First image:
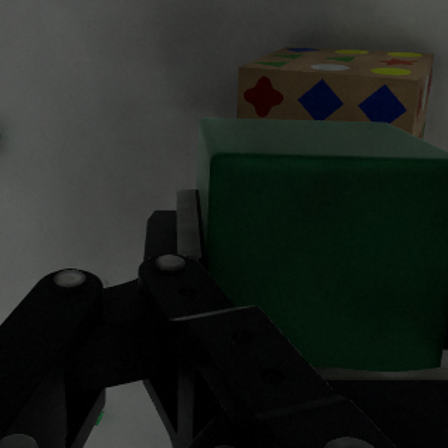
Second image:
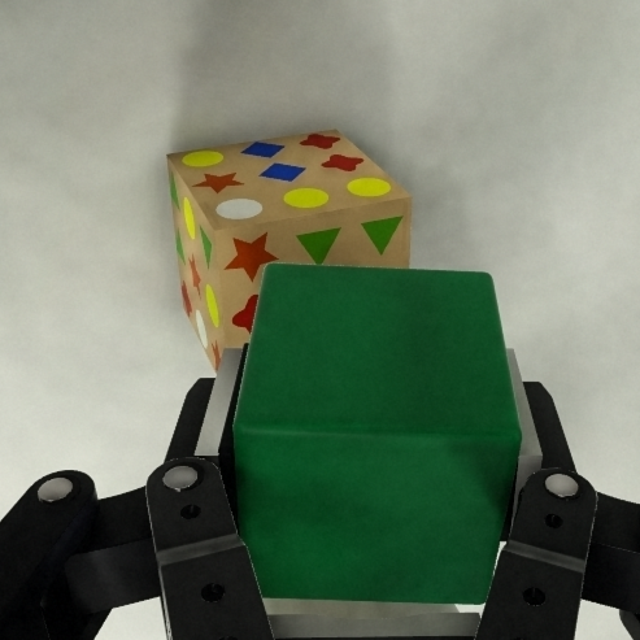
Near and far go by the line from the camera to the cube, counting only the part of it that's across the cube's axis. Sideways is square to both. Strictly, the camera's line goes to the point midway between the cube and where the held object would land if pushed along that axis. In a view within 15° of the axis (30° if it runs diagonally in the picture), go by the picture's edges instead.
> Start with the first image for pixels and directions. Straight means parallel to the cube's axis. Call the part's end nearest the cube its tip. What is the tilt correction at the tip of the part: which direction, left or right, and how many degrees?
Right, 25°

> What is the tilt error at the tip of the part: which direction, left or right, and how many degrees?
Left, 25°

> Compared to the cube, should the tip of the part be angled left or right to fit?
Right.

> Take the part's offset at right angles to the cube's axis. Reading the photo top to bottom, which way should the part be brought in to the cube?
Toward the top

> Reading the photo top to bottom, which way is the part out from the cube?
Toward the bottom

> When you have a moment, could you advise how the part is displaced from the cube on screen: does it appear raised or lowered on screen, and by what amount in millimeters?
Lowered, 6 mm

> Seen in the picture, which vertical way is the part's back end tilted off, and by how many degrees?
Up, 5°
